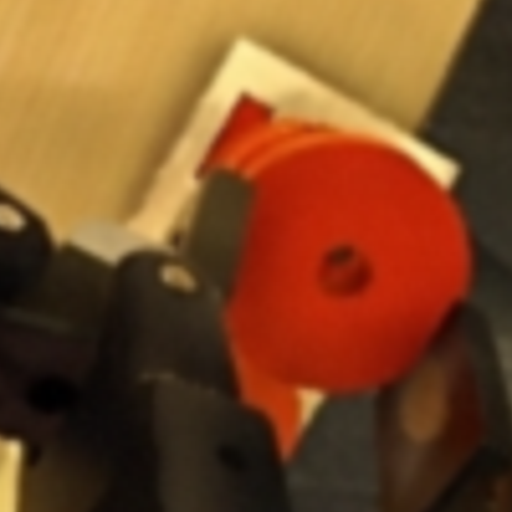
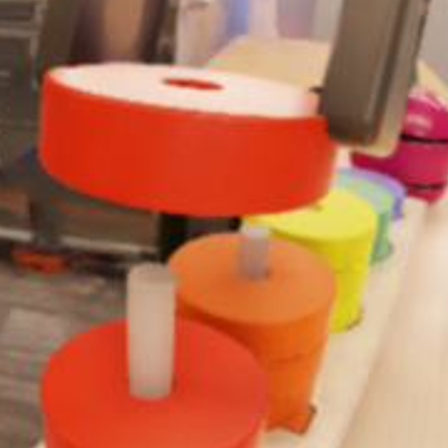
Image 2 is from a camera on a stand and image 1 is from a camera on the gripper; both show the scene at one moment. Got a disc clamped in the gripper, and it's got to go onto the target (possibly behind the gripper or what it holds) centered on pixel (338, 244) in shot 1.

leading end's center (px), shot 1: (333, 252)
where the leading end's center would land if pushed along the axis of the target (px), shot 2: (179, 280)
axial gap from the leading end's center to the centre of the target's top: 17 mm

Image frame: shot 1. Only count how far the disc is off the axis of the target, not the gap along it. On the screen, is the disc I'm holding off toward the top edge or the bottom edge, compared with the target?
top
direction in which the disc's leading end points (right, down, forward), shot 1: [0.01, -0.33, 0.94]
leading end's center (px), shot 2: (185, 164)
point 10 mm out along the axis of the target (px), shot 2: (153, 209)
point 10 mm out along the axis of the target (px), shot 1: (349, 255)

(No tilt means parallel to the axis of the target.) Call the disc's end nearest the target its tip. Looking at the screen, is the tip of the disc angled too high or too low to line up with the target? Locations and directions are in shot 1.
Too high

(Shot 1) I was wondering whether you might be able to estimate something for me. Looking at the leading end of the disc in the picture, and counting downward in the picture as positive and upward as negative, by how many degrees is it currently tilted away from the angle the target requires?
-5°
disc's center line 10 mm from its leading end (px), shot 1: (342, 271)
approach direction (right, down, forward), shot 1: [-0.04, -0.25, 0.97]
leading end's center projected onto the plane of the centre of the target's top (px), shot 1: (315, 235)
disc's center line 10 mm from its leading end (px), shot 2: (194, 86)
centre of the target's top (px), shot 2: (151, 273)

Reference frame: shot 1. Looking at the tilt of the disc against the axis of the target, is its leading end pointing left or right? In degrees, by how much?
right, 3 degrees

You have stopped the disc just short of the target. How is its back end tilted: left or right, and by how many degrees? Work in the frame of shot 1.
Left, 3°

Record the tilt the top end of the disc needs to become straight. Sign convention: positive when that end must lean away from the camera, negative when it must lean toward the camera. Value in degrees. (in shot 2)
-5°

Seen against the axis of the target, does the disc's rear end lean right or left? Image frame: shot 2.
right

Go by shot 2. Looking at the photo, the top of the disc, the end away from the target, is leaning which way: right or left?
right
